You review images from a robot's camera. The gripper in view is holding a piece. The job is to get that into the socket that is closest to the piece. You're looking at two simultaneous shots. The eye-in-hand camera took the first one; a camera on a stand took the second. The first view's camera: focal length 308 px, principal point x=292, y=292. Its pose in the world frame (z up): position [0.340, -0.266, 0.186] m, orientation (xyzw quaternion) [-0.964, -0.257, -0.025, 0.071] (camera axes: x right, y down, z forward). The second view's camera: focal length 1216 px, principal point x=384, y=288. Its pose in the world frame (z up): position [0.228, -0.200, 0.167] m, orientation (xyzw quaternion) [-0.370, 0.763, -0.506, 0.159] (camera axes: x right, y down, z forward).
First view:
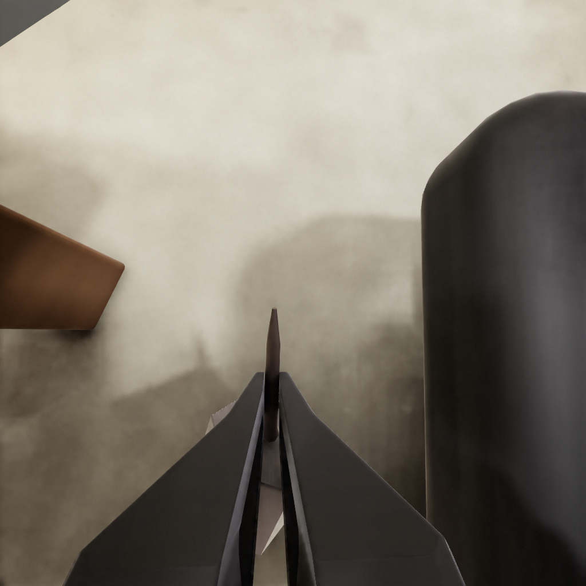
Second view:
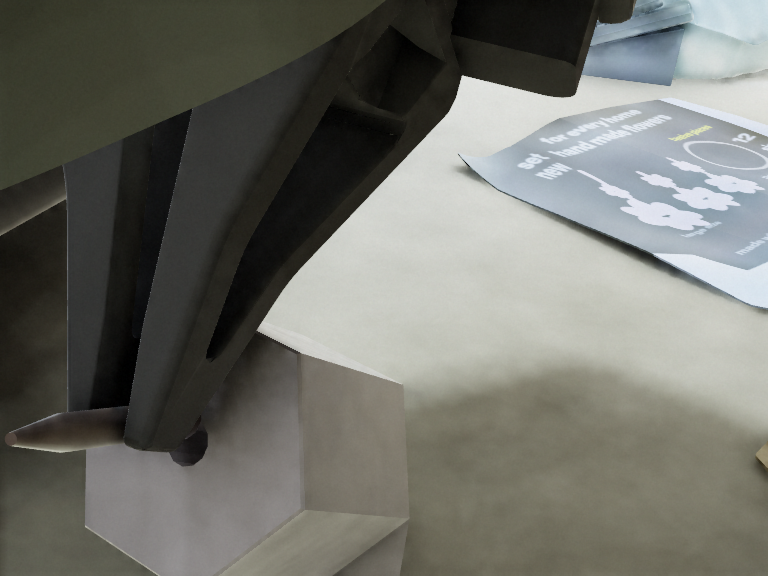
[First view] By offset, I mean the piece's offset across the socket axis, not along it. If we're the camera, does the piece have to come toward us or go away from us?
away from us
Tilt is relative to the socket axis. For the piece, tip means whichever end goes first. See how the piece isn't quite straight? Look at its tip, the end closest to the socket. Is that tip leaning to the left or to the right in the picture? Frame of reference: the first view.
Right
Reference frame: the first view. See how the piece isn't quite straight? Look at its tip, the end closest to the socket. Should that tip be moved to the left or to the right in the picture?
Left
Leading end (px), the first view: x=270, y=436
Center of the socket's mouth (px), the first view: x=268, y=433
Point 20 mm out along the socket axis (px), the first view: x=283, y=397
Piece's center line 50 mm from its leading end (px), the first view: x=274, y=319
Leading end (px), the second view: x=184, y=417
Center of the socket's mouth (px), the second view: x=187, y=442
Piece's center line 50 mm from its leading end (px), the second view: x=28, y=436
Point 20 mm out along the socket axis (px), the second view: x=109, y=430
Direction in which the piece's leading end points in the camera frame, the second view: [0.22, 0.06, 0.97]
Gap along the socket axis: 3 mm
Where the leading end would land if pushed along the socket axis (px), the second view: x=195, y=419
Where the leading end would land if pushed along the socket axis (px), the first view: x=267, y=441
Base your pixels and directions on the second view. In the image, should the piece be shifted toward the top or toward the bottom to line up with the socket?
Toward the bottom
